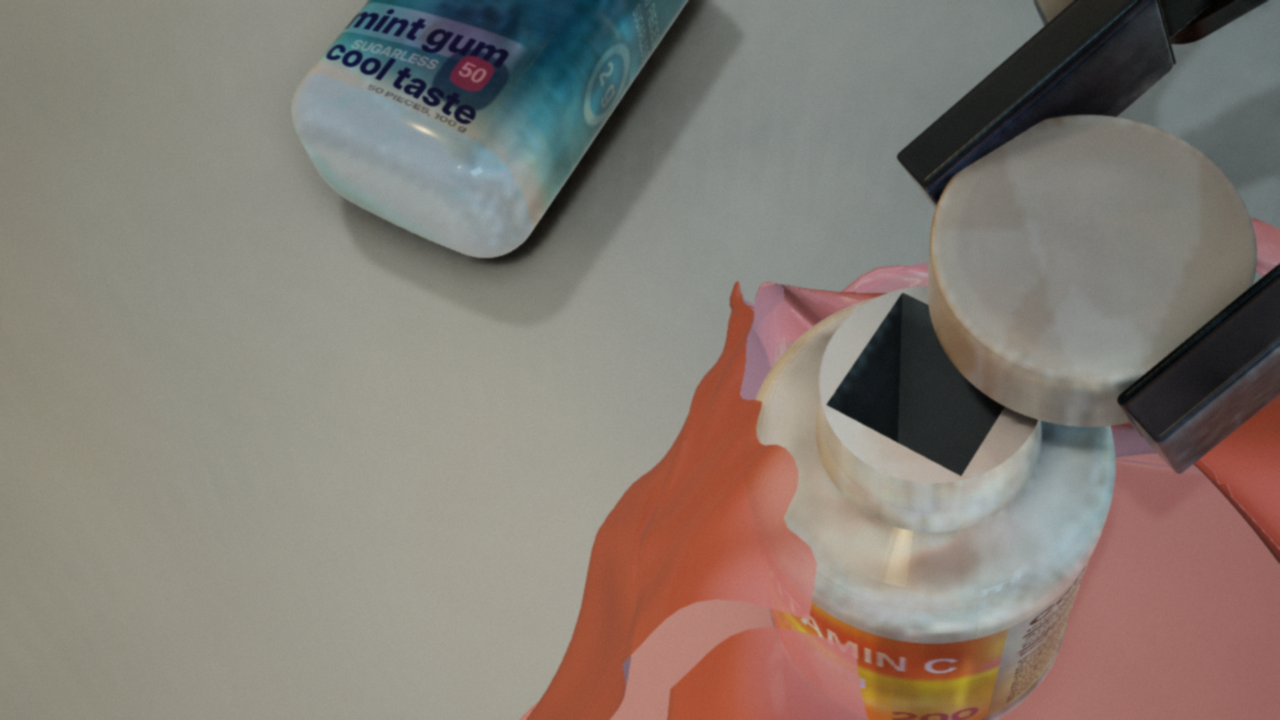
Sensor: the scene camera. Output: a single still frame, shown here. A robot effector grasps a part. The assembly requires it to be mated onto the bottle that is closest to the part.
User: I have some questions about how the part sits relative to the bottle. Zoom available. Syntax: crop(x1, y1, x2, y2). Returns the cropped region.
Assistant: crop(570, 0, 1280, 710)
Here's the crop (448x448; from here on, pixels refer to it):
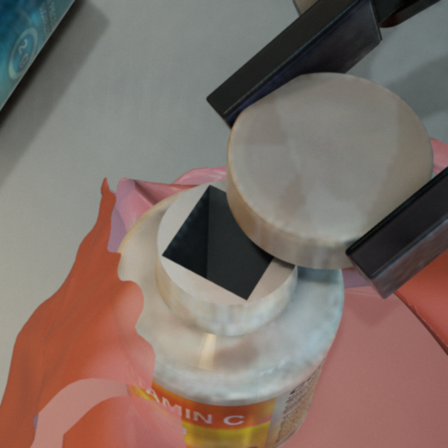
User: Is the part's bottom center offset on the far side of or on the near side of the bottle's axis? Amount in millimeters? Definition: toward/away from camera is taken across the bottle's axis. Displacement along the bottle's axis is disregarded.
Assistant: 10.0 mm to the far side
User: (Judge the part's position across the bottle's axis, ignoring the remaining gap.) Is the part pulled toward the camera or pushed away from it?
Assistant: pushed
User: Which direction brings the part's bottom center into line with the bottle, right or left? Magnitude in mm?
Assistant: 17.5 mm left
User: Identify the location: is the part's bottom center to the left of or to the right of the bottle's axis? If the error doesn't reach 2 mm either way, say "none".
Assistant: Right
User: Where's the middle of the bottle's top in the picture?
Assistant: [227, 240]
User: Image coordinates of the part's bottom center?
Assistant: [321, 184]
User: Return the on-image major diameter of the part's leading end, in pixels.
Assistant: 195
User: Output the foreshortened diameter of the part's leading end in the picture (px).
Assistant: 162
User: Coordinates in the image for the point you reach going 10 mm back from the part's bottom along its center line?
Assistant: [326, 159]
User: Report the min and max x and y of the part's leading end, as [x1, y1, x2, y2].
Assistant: [226, 106, 420, 268]
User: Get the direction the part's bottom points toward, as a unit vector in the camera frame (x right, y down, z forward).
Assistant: [0.15, 0.46, 0.87]
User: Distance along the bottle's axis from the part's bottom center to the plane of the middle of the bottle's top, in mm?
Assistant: 12.2 mm
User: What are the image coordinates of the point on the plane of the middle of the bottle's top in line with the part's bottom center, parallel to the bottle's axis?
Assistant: [314, 212]
